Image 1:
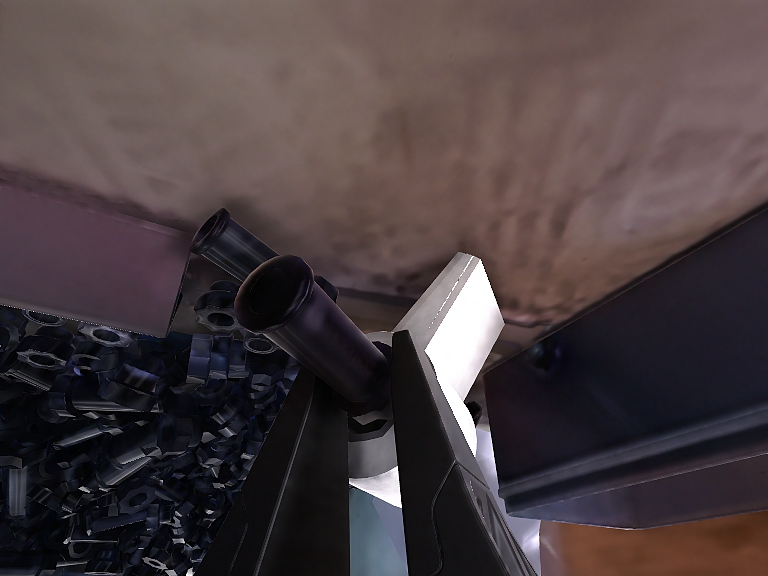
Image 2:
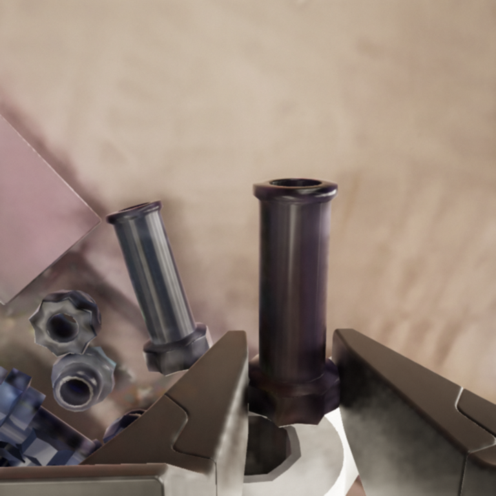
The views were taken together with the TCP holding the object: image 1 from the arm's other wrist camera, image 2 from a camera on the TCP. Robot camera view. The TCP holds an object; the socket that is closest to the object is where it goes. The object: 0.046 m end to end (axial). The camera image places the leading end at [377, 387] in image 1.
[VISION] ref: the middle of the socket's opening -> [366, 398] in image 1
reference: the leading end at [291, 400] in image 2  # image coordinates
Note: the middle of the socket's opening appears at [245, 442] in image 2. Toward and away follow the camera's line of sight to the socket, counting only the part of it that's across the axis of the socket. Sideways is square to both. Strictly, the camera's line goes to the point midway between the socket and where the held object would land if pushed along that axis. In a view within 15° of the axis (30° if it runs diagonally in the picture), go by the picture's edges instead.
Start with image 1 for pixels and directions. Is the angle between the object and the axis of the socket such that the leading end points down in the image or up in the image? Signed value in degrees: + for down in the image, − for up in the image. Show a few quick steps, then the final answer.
Leading end at [377, 387]
30 mm back along its center line: [316, 331]
If it were straight, that would be at [318, 330]
The difference has a component of 2.0 px down in the image
At about 5.0 px/mm, that's 2.0 / 5.0 = 0.4 mm
Its rear end leans asin(0.4 / 30) = 1° that way, so its leading end points up in the image
=> -1

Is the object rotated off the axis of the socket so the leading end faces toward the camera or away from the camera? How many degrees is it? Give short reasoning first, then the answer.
If it were straight, the object would be seen about 33° from end-on
It's seen about 34° from end-on
Its rear end leans 34 - 33 = 1° away from the camera, so its leading end points toward the camera
=> toward, 1°

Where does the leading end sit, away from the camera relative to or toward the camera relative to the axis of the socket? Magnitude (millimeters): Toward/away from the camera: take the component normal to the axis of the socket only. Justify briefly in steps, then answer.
Image 1: leading end at [377, 387], socket at [366, 398]
Image 2: leading end at [291, 400], socket at [245, 442]
Let g be the gap along the axis, d the offset away from image 1's camera, and s the offset downward in image 1
s ≈ -4.1 mm
In image 1 it looks -0.6 mm out along the axis: 0.55 g + 0.83 d + 0.02 s = -0.6
In image 2 it looks 8.2 mm out along the axis: 0.79 g + 0.43 d - 0.44 s = 8.2
Solving: g = 13.2 mm, d = -9.4 mm
=> toward, 9.4 mm

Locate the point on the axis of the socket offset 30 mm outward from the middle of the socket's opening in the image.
[313, 351]

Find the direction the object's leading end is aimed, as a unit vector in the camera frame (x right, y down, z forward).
[0.40, 0.55, 0.73]

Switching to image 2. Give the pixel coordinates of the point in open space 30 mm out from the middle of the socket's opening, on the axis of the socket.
[245, 320]

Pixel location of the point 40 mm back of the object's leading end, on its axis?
[294, 214]

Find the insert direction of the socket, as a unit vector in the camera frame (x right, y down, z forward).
[0.00, 0.96, 0.28]

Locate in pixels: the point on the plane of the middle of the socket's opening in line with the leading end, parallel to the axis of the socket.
[289, 454]

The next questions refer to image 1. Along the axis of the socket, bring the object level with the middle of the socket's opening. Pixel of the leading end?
[397, 406]
